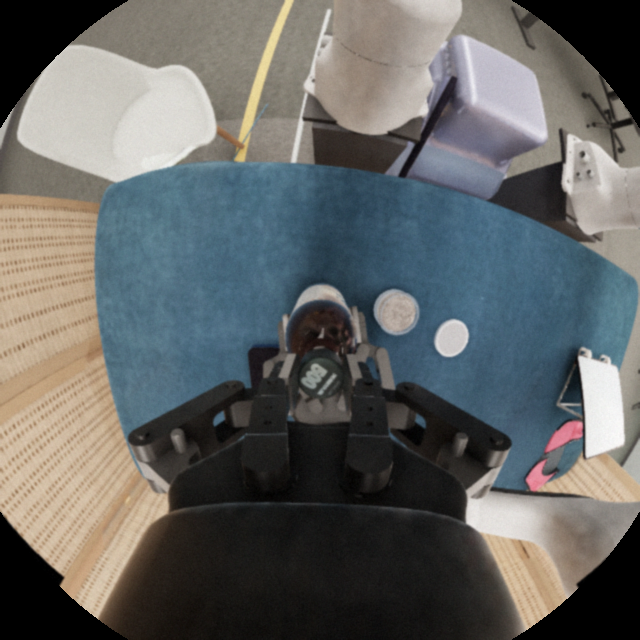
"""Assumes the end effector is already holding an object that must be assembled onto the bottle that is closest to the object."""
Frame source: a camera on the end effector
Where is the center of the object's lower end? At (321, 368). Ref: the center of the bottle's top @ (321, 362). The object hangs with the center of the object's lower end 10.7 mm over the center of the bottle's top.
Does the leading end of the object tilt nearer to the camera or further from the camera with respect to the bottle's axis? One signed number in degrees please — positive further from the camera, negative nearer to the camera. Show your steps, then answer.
Leading end at (321, 368)
10 mm back along its center line: (321, 375)
If it were straight, that would be at (321, 375)
The difference has a component of 0.3 px nearer to the camera
At about 1.47 px/mm, that's 0.3 / 1.47 = 0.2 mm
Its rear end leans asin(0.2 / 10) = 1° that way, so its leading end points further from the camera
Answer: 1
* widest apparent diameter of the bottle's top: 35 px
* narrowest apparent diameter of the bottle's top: 32 px
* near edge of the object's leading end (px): (321, 348)
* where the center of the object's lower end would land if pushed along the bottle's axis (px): (321, 361)
